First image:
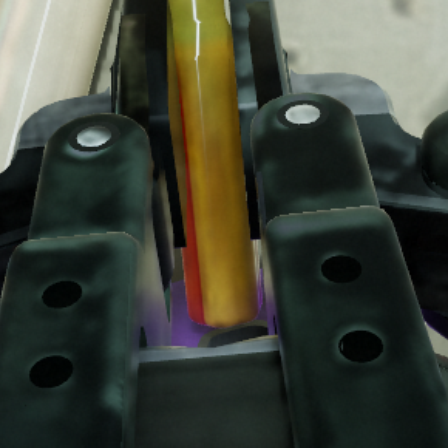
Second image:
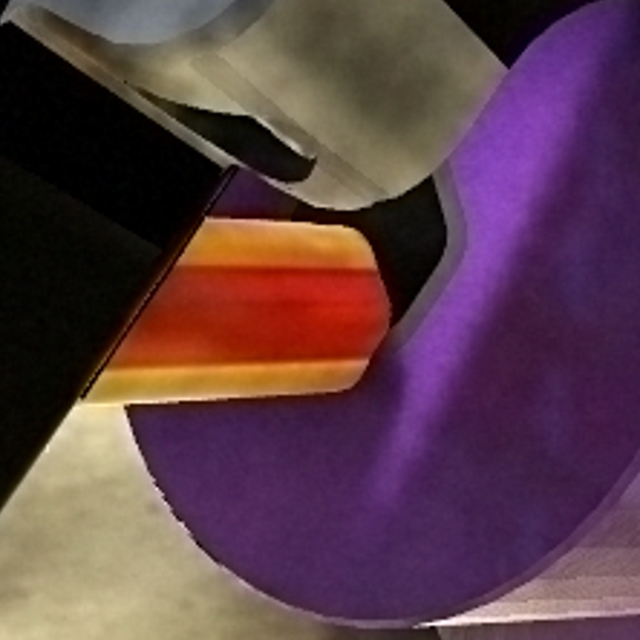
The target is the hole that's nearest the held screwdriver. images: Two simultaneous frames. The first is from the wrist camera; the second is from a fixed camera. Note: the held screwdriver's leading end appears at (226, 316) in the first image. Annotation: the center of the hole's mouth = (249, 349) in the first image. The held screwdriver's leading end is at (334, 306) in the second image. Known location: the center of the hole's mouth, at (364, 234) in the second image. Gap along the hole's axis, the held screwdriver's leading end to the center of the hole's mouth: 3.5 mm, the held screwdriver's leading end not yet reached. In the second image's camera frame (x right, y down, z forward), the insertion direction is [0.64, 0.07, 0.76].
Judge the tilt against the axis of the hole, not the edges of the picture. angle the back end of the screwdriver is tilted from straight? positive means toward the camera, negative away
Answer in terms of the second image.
-2°
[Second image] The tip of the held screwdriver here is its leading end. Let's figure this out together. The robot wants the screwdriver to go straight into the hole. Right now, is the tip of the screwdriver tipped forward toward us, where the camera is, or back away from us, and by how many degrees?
Forward toward us, 2 degrees.
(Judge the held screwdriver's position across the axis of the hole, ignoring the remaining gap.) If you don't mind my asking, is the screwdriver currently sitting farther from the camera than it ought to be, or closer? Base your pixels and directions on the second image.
closer
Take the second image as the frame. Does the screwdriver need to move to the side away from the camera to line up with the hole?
Yes
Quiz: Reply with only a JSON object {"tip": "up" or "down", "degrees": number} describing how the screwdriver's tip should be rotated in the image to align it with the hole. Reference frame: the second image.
{"tip": "down", "degrees": 7}
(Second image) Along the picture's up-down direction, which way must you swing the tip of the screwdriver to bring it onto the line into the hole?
Downward
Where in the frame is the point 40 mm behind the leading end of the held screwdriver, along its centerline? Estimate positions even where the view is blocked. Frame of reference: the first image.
(201, 60)
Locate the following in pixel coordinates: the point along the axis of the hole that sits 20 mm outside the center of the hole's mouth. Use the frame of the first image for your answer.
(239, 229)
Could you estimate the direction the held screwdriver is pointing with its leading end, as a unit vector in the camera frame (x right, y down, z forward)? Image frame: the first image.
[0.09, 0.97, 0.22]
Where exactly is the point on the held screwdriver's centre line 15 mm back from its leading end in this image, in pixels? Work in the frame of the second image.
(166, 307)
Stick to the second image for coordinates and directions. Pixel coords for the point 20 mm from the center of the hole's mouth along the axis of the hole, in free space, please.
(156, 186)
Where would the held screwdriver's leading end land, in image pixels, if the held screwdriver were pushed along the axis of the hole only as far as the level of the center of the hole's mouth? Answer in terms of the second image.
(367, 312)
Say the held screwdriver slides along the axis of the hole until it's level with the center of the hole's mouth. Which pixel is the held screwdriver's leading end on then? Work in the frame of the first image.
(228, 336)
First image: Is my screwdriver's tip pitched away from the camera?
No.
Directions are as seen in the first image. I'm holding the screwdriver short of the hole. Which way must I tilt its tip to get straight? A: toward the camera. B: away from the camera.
B
